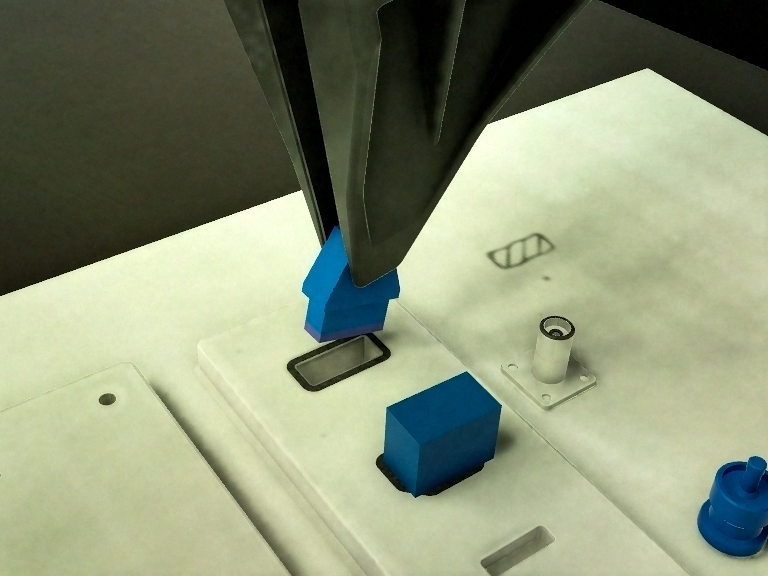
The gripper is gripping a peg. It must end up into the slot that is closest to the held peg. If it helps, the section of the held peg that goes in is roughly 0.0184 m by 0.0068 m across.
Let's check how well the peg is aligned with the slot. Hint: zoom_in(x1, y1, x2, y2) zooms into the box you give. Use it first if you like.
zoom_in(250, 260, 430, 440)
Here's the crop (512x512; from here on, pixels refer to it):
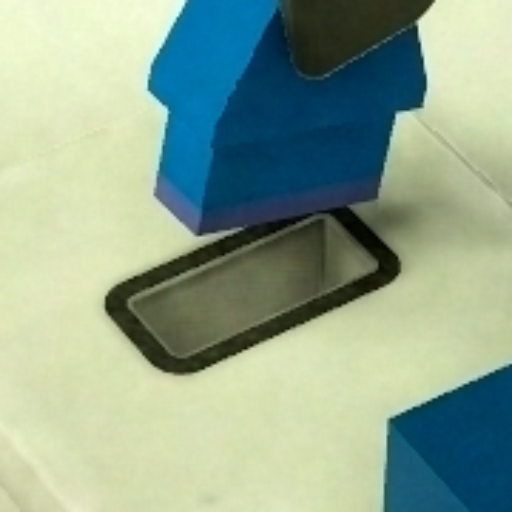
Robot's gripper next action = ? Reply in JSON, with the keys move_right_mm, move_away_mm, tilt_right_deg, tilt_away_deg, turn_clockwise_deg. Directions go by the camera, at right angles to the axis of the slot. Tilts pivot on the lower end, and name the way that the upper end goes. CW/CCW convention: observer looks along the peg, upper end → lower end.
{"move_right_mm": -0.9, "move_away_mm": -3.6, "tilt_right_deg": -8, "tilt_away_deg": -11, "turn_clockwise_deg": -1}
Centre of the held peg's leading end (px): (266, 197)
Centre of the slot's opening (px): (253, 283)
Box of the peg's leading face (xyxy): [152, 159, 378, 237]
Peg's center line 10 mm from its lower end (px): (287, 93)
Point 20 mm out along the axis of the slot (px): (257, 99)
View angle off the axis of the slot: 46.4°
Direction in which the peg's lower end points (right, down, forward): [-0.18, 0.87, 0.46]
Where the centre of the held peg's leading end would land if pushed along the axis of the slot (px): (265, 254)
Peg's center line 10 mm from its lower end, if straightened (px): (268, 105)
